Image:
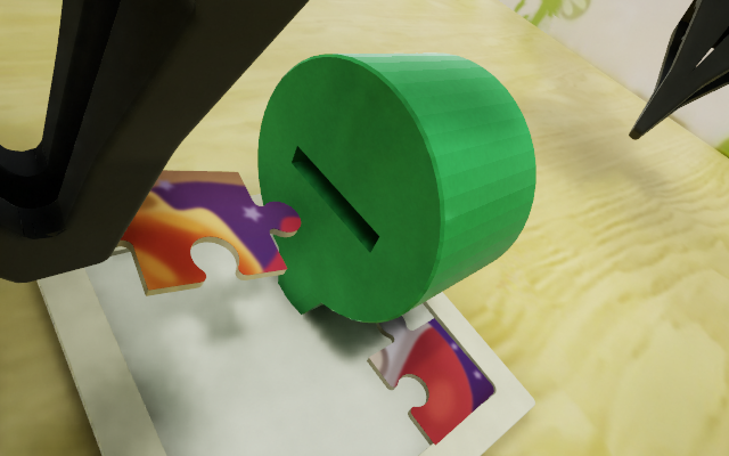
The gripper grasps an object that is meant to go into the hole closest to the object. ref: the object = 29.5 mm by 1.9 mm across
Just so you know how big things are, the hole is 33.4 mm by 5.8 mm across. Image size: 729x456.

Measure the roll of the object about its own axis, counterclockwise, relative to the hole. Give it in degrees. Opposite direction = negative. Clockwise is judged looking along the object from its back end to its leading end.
-5
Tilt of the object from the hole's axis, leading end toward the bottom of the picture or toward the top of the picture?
Down
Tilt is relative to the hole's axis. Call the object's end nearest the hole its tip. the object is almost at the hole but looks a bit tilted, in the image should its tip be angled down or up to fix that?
its tip should be angled up.
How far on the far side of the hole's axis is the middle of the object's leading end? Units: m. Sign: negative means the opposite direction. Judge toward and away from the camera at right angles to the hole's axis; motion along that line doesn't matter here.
0.0074
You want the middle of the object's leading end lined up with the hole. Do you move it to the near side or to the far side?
Near side
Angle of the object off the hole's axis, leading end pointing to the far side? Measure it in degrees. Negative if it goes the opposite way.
2
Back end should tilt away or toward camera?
away
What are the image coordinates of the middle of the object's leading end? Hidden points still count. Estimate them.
(297, 218)
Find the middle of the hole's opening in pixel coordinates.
(332, 197)
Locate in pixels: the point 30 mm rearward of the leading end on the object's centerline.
(176, 225)
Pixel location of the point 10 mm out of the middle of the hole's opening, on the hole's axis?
(300, 206)
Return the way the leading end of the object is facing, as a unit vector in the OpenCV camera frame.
[0.72, -0.06, 0.69]
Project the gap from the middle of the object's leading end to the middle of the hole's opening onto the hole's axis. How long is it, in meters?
0.0066 m
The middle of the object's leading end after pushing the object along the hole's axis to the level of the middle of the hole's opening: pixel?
(317, 211)
